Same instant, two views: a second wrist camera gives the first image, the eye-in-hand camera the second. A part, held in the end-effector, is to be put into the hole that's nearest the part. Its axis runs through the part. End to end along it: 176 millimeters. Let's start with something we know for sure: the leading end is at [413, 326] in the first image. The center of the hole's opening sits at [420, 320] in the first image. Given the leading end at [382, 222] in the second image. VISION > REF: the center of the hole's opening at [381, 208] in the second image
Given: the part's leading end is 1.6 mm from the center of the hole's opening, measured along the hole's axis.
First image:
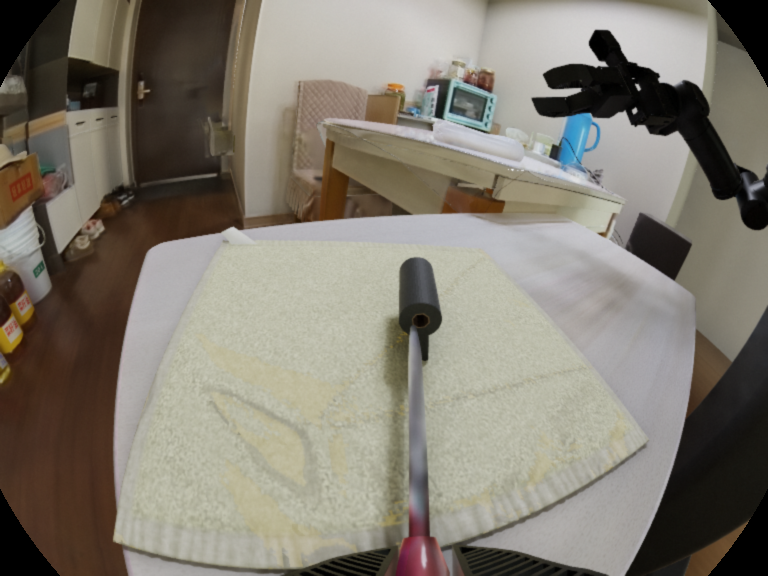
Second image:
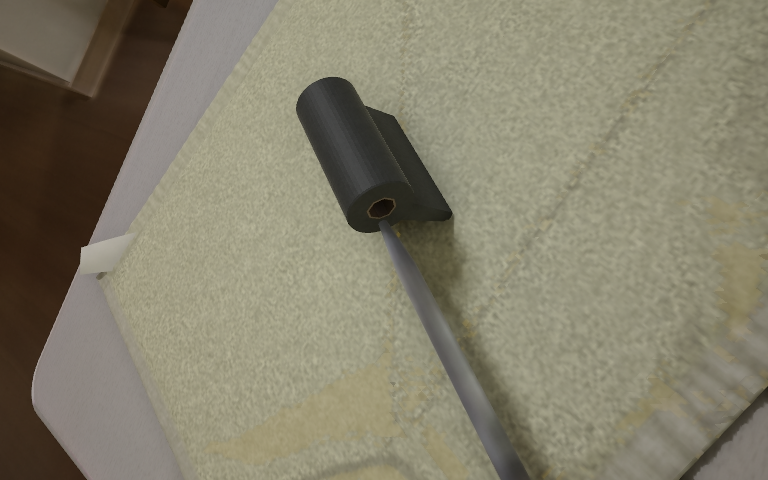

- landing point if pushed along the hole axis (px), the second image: [380, 218]
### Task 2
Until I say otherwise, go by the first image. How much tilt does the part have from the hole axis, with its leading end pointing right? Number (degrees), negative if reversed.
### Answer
1
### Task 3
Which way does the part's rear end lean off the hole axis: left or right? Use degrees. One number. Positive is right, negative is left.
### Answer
-1
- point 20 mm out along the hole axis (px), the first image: [422, 348]
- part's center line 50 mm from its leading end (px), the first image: [415, 412]
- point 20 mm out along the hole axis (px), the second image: [408, 261]
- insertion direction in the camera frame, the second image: [-0.38, -0.74, 0.55]
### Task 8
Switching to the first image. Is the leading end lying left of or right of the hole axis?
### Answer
left
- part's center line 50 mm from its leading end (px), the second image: [456, 368]
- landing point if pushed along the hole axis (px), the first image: [413, 324]
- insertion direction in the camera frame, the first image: [0.05, -0.52, 0.85]
